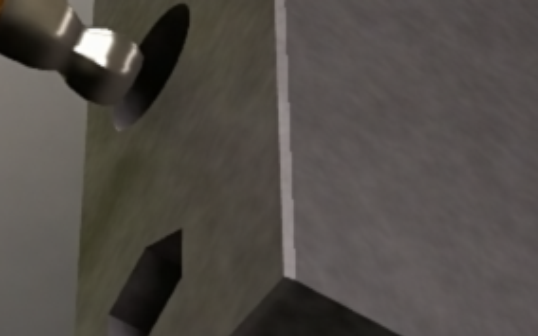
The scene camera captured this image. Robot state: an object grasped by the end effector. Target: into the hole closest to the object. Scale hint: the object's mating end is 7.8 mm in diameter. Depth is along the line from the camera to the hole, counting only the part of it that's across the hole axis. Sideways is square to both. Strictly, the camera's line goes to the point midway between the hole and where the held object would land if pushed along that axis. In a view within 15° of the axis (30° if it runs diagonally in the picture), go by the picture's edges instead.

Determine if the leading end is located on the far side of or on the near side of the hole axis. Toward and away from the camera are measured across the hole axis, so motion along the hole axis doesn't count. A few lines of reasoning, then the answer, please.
Leading end at (129, 81), hole at (150, 67)
Gap along the axis ≈ 2.5 mm
Pushed straight in, it lands at (158, 96)
Its miss has a component of 21.1 px to the near side
Scale that way ≈ 4.25 px/mm
Offset = 21.1 / 4.25 = 5.0 mm
Final answer: Near side
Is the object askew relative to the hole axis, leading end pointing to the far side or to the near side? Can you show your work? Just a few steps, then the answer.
If it were straight, the object would be seen about 73° from end-on
It's seen about 78° from end-on
Its rear end leans 78 - 73 = 5° to the far side, so its leading end points to the near side
Final answer: Near side
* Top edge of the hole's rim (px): (185, 3)
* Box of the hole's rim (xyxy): [112, 3, 190, 130]
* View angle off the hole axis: 72°
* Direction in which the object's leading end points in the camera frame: [0.87, 0.44, 0.20]
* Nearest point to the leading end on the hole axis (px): (122, 51)
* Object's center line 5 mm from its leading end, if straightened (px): (69, 48)
